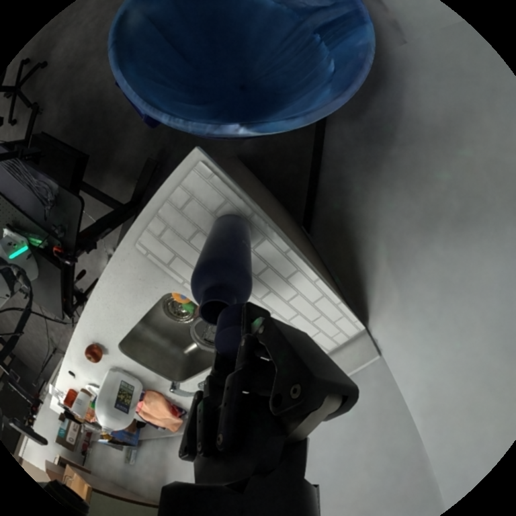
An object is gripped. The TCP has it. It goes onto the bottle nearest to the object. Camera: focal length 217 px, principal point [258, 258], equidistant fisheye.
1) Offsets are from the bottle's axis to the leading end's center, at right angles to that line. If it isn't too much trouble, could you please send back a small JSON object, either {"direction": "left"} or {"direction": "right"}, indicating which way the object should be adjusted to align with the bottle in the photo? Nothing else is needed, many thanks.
{"direction": "left"}

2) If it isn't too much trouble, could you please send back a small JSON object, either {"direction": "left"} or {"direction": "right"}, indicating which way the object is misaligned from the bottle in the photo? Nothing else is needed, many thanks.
{"direction": "right"}

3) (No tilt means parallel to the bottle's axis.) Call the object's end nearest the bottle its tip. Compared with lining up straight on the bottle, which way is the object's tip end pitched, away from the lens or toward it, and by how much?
Away from the lens, 4°

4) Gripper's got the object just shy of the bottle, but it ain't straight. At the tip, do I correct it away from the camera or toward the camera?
Toward

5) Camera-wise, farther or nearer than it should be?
Nearer

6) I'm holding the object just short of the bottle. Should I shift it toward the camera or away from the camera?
I should shift it away from the camera.
